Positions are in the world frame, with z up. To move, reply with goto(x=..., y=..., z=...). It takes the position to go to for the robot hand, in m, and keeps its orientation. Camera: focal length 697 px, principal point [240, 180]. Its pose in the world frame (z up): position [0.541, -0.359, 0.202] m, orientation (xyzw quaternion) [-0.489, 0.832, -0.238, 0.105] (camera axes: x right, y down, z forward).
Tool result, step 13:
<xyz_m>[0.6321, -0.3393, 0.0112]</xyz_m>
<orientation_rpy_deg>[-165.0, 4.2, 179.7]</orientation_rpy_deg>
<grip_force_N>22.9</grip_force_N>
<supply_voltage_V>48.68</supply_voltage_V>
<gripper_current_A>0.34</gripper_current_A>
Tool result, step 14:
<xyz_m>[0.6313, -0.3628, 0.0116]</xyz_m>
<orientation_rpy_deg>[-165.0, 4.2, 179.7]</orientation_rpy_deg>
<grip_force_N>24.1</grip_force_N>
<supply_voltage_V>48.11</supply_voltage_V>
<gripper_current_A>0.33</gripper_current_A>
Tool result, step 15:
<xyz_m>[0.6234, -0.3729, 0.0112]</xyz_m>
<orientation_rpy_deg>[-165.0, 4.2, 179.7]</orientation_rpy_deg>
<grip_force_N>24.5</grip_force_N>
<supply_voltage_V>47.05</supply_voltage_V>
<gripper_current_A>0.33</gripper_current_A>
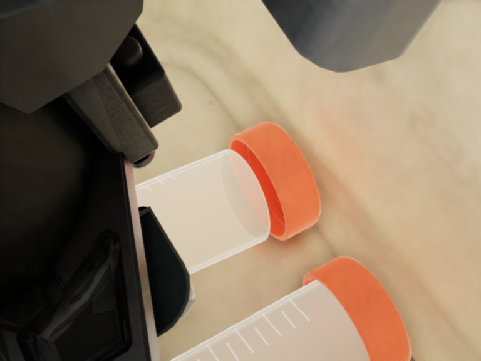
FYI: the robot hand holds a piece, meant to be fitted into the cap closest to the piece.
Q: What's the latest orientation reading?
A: [-165.0, 4.2, 179.7]

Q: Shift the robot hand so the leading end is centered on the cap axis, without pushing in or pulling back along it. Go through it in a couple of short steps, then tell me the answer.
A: Now at [0.6234, -0.3729, 0.0112]
Move by [-0.0009, 0.0001, 0.0022]
x: 0.6234 - 0.0009 = 0.6225
y: -0.3729 + 0.0001 = -0.3728
z: 0.0112 + 0.0022 = 0.0134
So: goto(x=0.6225, y=-0.3728, z=0.0134)
